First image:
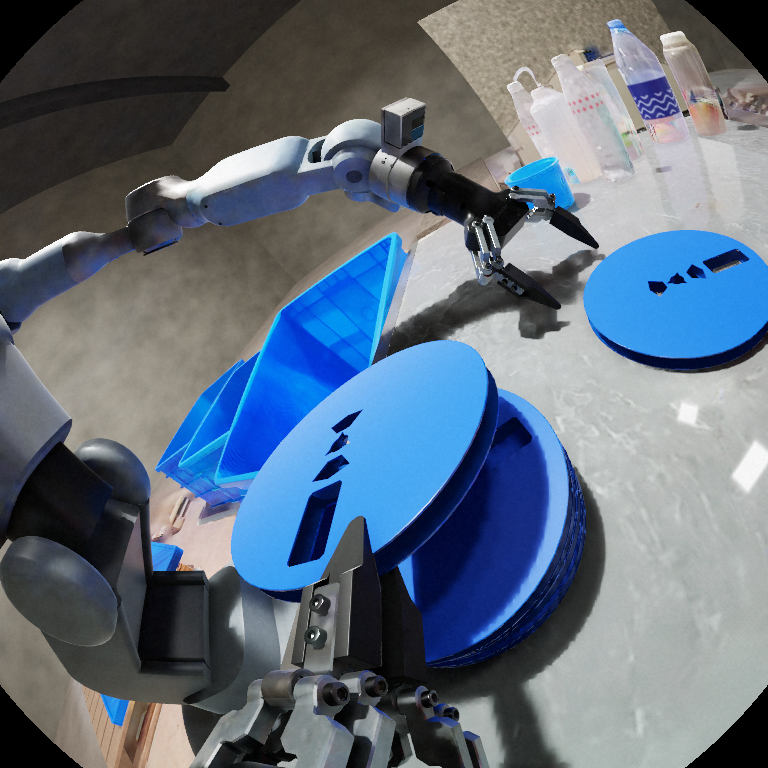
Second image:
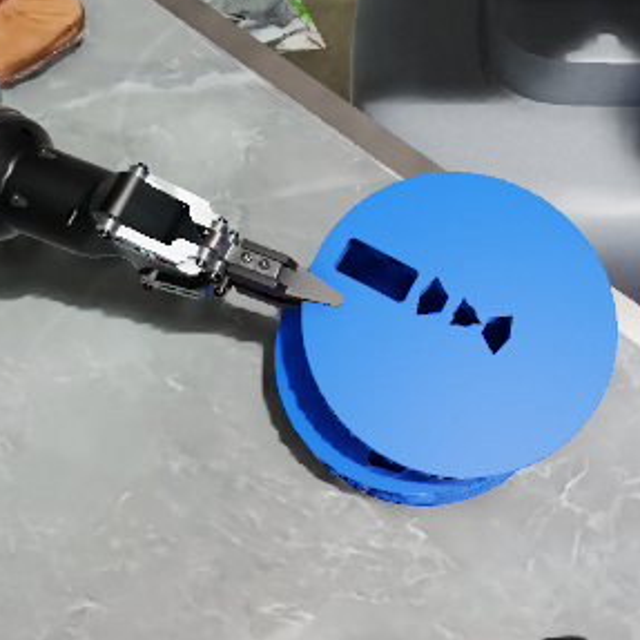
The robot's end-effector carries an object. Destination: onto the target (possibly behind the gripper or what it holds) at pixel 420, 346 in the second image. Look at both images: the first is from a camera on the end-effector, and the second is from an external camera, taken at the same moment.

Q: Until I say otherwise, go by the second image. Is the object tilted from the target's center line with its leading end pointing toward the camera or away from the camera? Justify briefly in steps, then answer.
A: Leading end at (461, 321)
10 mm back along its center line: (464, 316)
If it were straight, that would be at (462, 315)
The difference has a component of 1.2 px toward the camera
At about 1.67 px/mm, that's 1.2 / 1.67 = 0.7 mm
Its tail end leans asin(0.7 / 10) = 4° that way, so its leading end points away from the camera
Answer: away
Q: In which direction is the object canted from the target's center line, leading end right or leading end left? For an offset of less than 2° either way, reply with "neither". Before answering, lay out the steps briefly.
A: Leading end at (461, 321)
10 mm back along its center line: (464, 316)
If it were straight, that would be at (462, 315)
The difference has a component of 2.4 px right
At about 1.79 px/mm, that's 2.4 / 1.79 = 1.3 mm
Its tail end leans asin(1.3 / 10) = 7° that way, so its leading end points left
Answer: left
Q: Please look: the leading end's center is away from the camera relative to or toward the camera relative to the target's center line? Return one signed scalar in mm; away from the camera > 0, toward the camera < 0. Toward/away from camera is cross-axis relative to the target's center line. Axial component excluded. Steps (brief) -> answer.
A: The second image: leading end at (461, 321), target at (420, 346)
The first image: leading end at (352, 457), target at (407, 504)
Let g be the gap along the axis, d the offset away from the second image's camera, and s the offset to the right in the second image
s ≈ 24.9 mm
In the second image it looks 11.1 mm out along the axis: 0.32 g + 0.95 d - 0.09 s = 11.1
In the first image it looks 41.0 mm out along the axis: 0.7 g + 0.12 d + 0.7 s = 41.0
Solving: g = 33.2 mm, d = 2.9 mm
Answer: 2.9
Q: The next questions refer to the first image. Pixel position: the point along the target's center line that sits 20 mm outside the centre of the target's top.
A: (386, 488)
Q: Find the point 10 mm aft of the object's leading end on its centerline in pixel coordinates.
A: (341, 445)
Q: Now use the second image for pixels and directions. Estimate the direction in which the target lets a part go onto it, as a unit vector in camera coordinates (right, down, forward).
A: [-0.02, 0.35, 0.94]
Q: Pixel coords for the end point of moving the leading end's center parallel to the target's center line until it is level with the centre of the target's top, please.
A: (461, 339)
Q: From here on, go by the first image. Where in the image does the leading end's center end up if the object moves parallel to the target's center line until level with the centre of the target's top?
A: (386, 485)
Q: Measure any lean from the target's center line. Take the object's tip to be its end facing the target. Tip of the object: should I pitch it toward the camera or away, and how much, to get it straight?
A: Away, 7°
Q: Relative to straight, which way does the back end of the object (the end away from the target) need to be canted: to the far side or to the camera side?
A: Camera side
